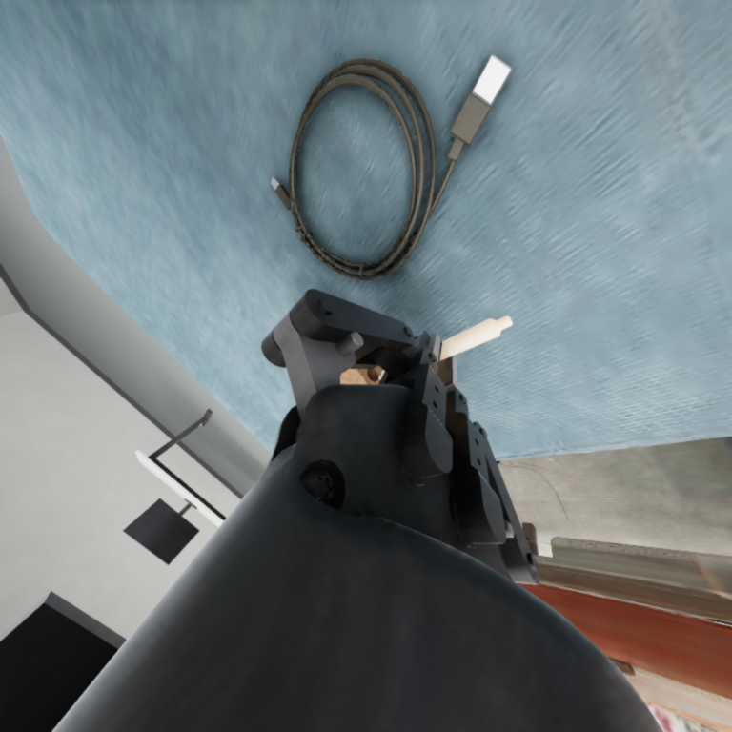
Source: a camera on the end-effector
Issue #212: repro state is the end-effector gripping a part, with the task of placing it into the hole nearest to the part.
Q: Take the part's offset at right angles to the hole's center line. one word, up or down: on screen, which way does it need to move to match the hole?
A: up
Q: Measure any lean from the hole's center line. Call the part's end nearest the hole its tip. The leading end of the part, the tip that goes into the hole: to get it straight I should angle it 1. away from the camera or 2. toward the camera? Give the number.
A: 2
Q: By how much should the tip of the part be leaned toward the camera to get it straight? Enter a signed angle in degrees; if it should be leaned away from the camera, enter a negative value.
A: 3.1°
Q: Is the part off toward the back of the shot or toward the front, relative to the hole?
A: Toward the back
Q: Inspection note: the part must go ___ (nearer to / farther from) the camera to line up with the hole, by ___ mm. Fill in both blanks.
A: Nearer to, 2.9 mm
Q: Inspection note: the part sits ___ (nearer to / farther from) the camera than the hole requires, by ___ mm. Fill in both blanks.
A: Farther from, 2.9 mm
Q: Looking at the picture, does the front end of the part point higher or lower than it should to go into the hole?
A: higher
